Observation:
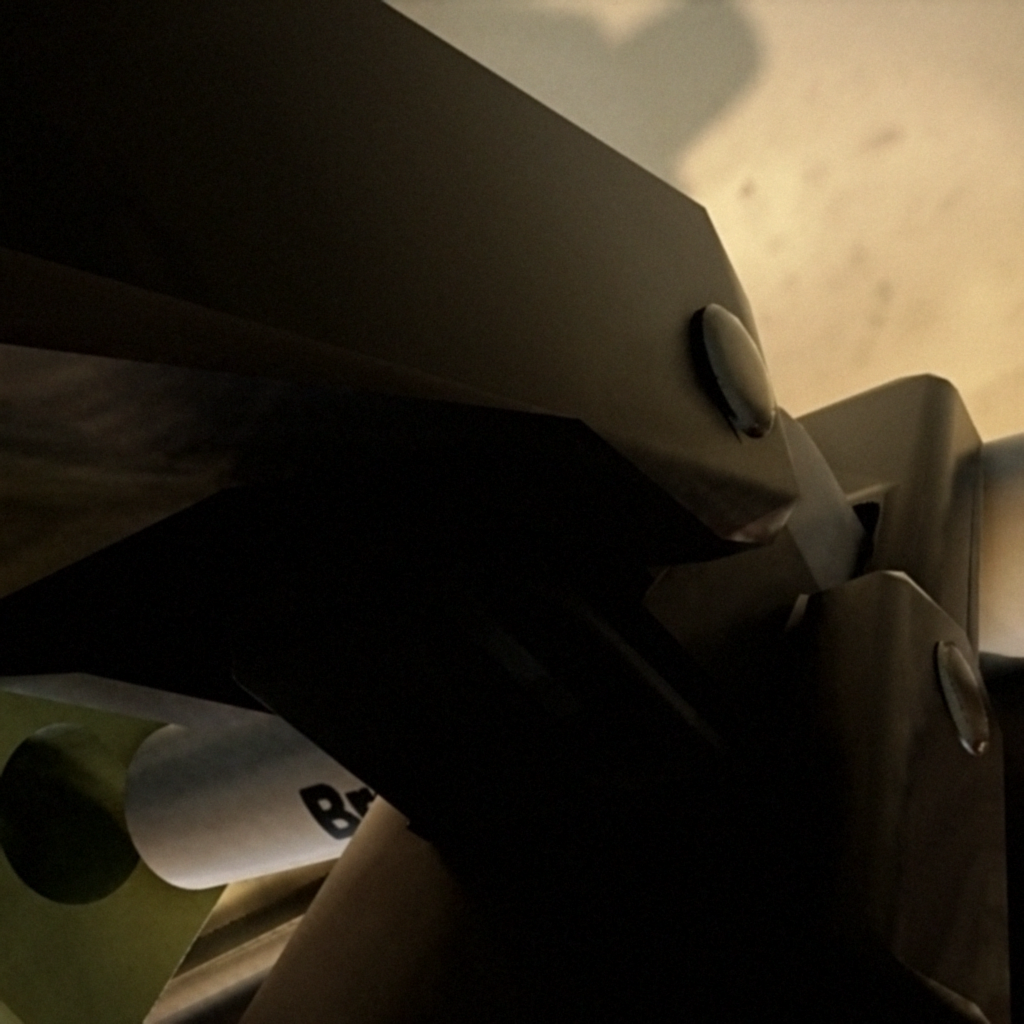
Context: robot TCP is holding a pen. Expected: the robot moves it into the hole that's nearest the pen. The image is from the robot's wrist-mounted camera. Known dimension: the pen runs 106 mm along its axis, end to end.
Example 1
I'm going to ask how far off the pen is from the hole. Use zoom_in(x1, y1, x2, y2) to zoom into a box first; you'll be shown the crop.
zoom_in(0, 474, 550, 1024)
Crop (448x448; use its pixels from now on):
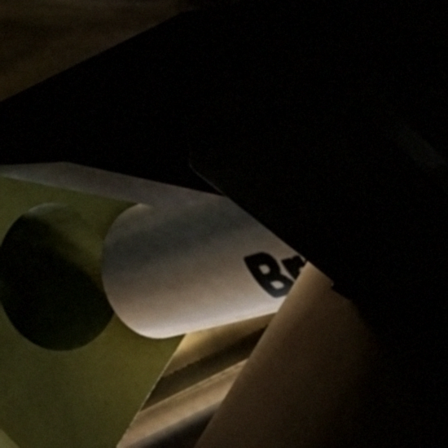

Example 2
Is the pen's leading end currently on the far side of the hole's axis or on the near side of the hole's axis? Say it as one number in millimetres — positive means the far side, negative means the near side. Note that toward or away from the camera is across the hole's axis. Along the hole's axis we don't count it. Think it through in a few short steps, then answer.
Leading end at (156, 269), hole at (61, 275)
Gap along the axis ≈ 8.3 mm
Pushed straight in, it lands at (114, 281)
Its miss has a component of 49.7 px to the far side
Scale that way ≈ 6.13 px/mm
Offset = 49.7 / 6.13 = 8.1 mm
=> 8.1

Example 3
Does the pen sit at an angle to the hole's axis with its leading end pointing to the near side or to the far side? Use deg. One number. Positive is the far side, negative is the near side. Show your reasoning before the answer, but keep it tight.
Leading end at (156, 269)
10 mm back along its center line: (208, 253)
If it were straight, that would be at (209, 253)
The difference has a component of 1.3 px to the near side
At about 5.58 px/mm, that's 1.3 / 5.58 = 0.2 mm
Its rear end leans asin(0.2 / 10) = 1° that way, so its leading end points to the far side
=> 1
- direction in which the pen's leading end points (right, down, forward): [-0.80, 0.33, 0.50]
